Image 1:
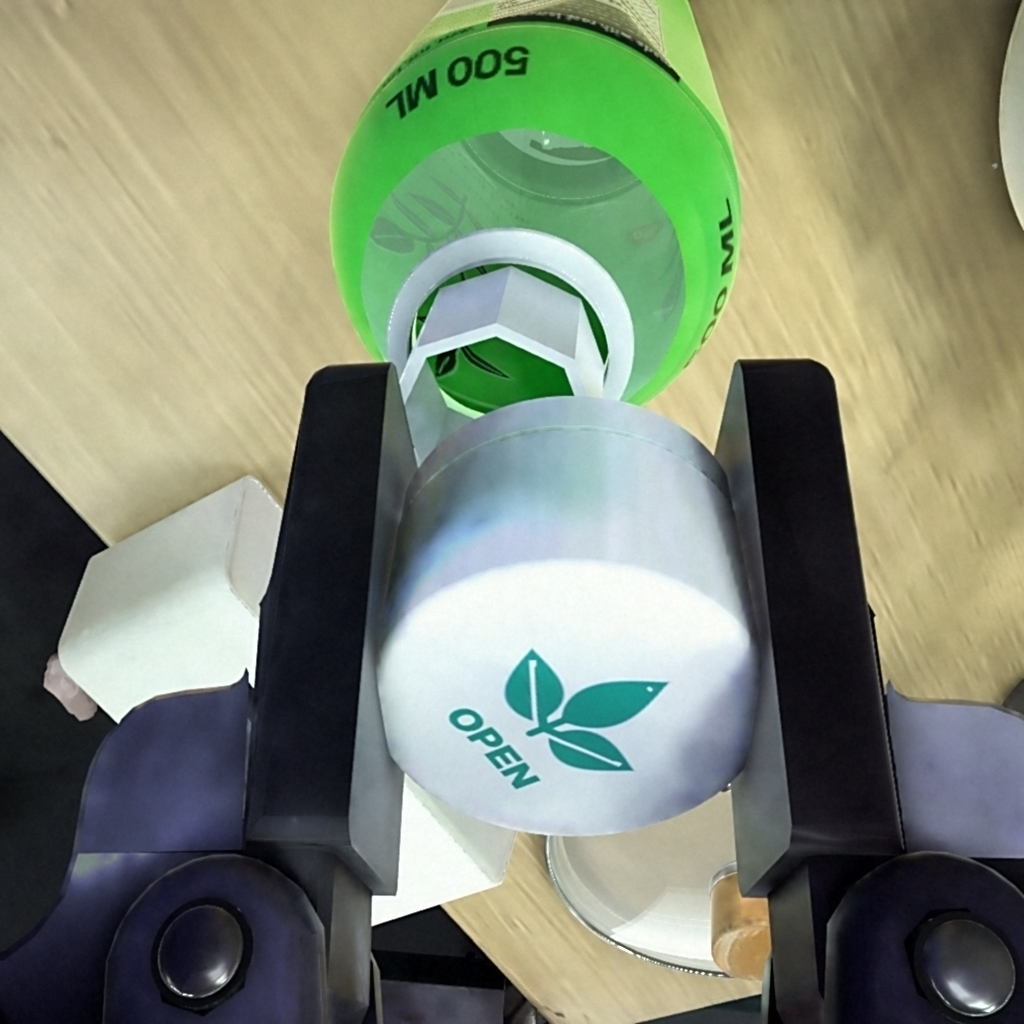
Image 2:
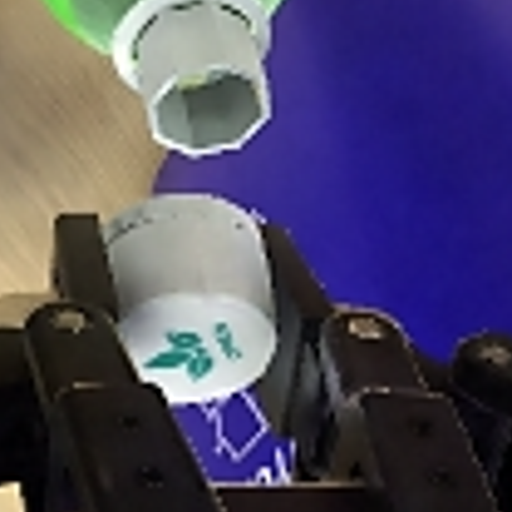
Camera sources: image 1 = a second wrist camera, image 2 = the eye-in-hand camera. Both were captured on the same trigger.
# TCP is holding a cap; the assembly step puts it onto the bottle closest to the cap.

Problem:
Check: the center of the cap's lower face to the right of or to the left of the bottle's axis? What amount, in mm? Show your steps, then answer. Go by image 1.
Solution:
Leading end at x=568, y=537, bottle at x=493, y=422
Gap along the axis ≈ 29.5 mm
Pushed straight on, it lands at x=581, y=384
Its miss has a component of 81.1 px right
Scale that way ≈ 8.9 px/mm
Offset = 81.1 / 8.9 = 9.1 mm
Final answer: right, 9.1 mm

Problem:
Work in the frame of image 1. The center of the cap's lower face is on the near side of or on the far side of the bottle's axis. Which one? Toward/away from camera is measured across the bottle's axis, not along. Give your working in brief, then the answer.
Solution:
Image 1: leading end at x=568, y=537, bottle at x=493, y=422
Image 2: leading end at x=175, y=254, bottle at x=209, y=111
Let g be the gap along the axis, d the offset away from image 1's camera, and s the offset to the right in image 1
s ≈ 9.1 mm
In image 1 it looks 8.3 mm out along the axis: 0.49 g + 0.87 d - 0.07 s = 8.3
In image 2 it looks 22.0 mm out along the axis: 0.72 g - 0.6 d - 0.35 s = 22.0
Solving: g = 29.6 mm, d = -6.4 mm
Final answer: near side

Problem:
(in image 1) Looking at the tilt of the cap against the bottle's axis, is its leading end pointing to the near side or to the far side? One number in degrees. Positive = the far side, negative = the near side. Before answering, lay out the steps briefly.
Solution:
If it were straight, the cap would be seen about 35° from end-on
It's seen about 39° from end-on
Its tail end leans 39 - 35 = 4° to the far side, so its leading end points to the near side
Final answer: -4
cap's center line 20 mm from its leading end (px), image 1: x=569, y=712
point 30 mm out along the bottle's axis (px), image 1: x=457, y=582
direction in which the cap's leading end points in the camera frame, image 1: [0.04, -0.62, 0.79]
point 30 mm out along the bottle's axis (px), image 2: x=239, y=238
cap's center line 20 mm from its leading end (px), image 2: x=187, y=350
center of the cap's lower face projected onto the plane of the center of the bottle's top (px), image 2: x=152, y=129
